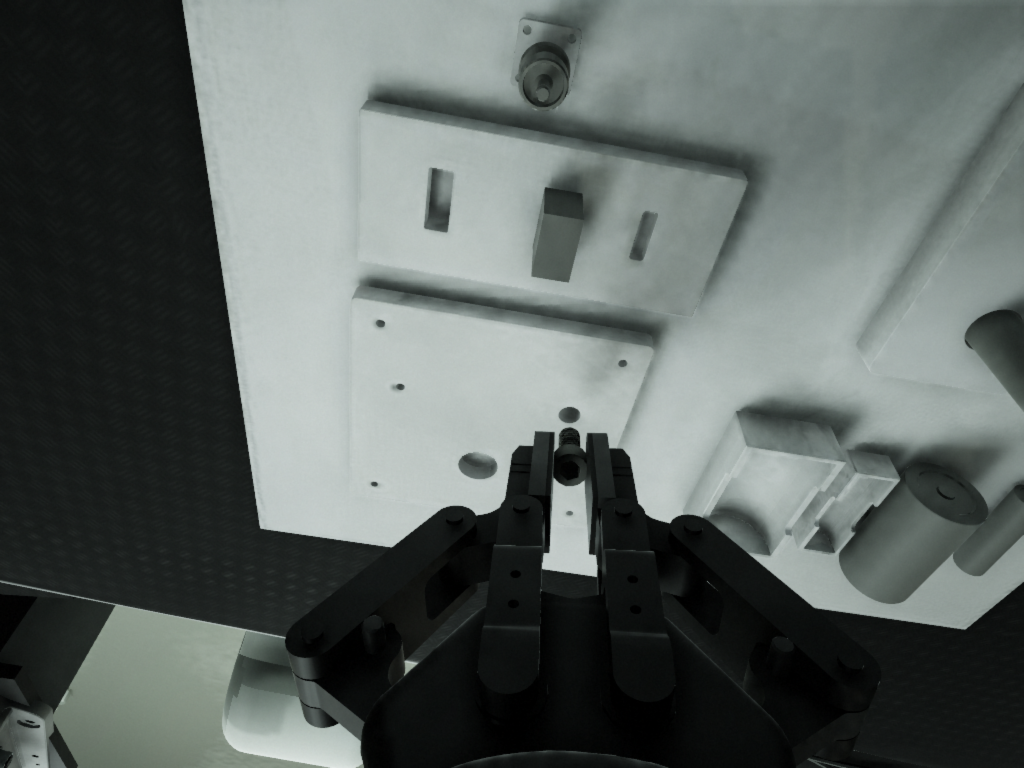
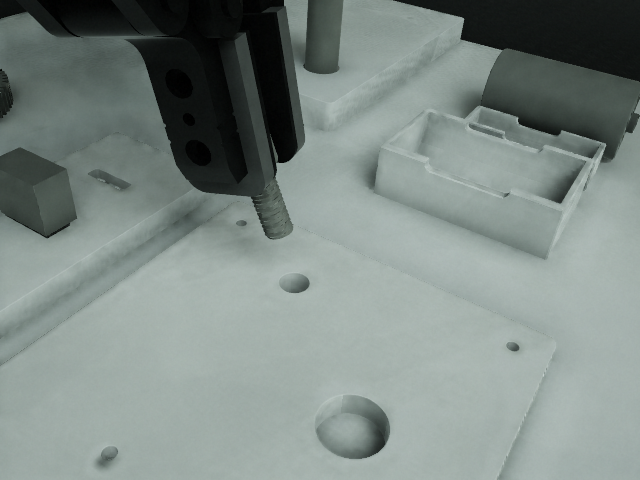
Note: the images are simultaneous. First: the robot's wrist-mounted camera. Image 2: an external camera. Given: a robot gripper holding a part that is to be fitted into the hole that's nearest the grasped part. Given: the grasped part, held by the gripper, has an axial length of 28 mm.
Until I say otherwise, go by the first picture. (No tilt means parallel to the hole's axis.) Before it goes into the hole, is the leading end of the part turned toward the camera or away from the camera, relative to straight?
away

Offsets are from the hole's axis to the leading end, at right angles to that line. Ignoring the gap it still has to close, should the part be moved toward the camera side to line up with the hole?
No

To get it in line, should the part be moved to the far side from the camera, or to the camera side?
To the far side from the camera, 5 mm.
